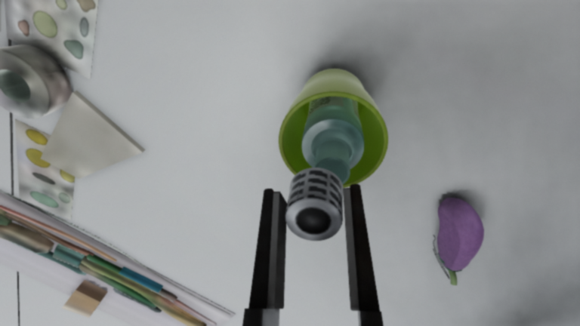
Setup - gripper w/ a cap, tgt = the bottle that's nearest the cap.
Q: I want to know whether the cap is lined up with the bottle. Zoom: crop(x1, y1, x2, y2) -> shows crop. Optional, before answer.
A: crop(260, 140, 380, 260)
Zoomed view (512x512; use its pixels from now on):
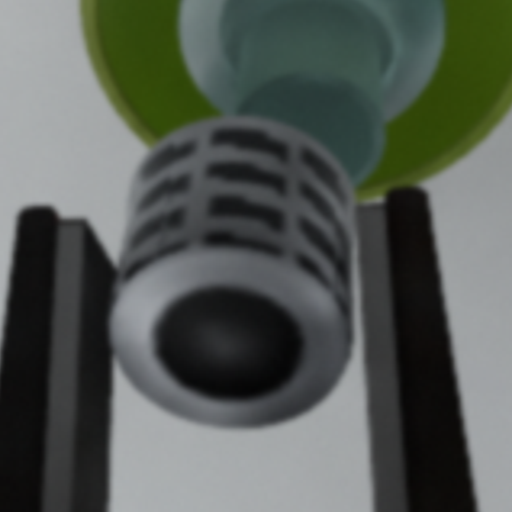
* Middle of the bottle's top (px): [307, 138]
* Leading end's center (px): [240, 213]
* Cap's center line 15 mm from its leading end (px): [233, 294]
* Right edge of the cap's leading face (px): [356, 220]
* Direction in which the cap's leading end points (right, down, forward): [0.14, -0.50, 0.85]
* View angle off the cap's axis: 35.9 degrees
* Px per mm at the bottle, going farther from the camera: 6.4
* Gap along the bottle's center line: 17.4 mm
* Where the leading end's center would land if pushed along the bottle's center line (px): [247, 135]
